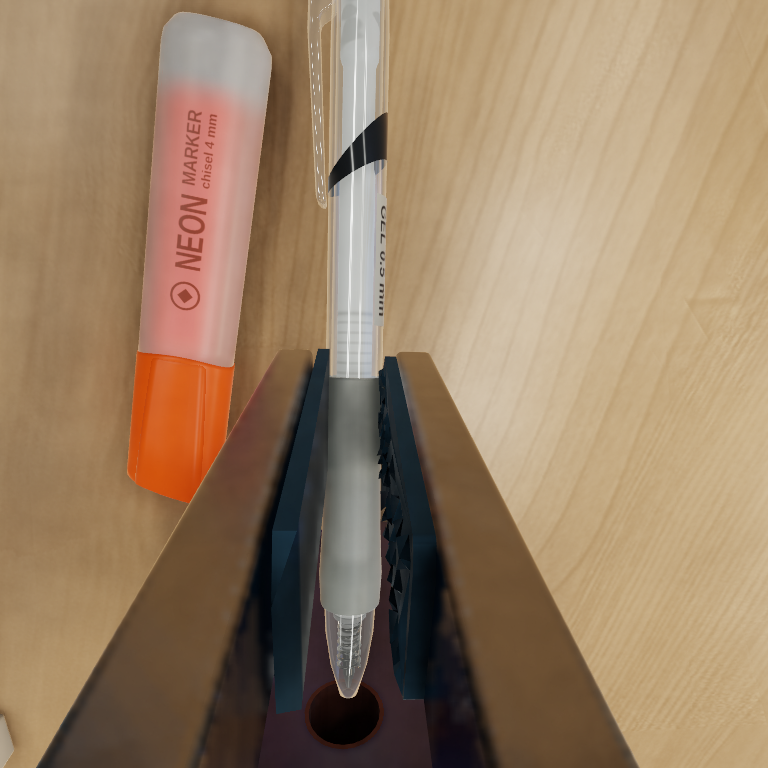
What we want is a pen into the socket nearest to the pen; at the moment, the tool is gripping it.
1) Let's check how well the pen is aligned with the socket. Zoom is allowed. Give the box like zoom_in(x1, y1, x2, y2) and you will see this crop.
zoom_in(250, 468, 550, 768)
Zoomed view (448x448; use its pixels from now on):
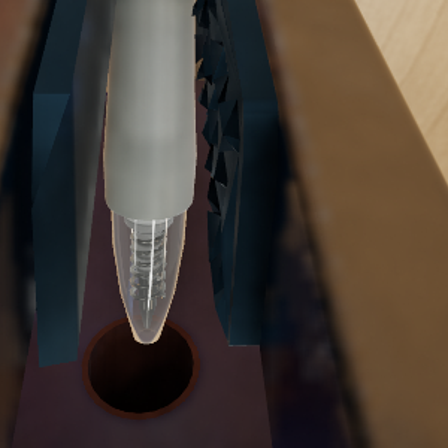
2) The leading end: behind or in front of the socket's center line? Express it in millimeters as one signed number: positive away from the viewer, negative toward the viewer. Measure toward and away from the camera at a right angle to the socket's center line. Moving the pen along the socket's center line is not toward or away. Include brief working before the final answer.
Leading end at (146,335), socket at (140,363)
Gap along the axis ≈ 2.1 mm
Pushed straight in, it lands at (146,348)
Its miss has a component of 14.6 px away from the viewer
Scale that way ≈ 7.05 px/mm
Offset = 14.6 / 7.05 = 2.1 mm
Answer: 2.1
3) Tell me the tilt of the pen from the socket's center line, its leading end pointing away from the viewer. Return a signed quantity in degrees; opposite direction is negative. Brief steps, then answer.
If it were straight, the pen would be seen about 43° from end-on
It's seen about 56° from end-on
Its rear end leans 56 - 43 = 13° away from the viewer, so its leading end points toward the viewer
Answer: -13
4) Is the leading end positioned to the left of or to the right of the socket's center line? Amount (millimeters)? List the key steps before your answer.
Leading end at (146,335), socket at (140,363)
Gap along the axis ≈ 2.1 mm
Pushed straight in, it lands at (146,348)
Its miss has a component of 5.6 px to the right
Scale that way ≈ 8.07 px/mm
Offset = 5.6 / 8.07 = 0.7 mm
Answer: 0.7 mm right
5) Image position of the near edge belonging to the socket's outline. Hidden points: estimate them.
(140,413)
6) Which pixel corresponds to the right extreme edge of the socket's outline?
(193,361)
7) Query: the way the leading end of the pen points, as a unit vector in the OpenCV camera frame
[-0.02, 1.00, 0.07]
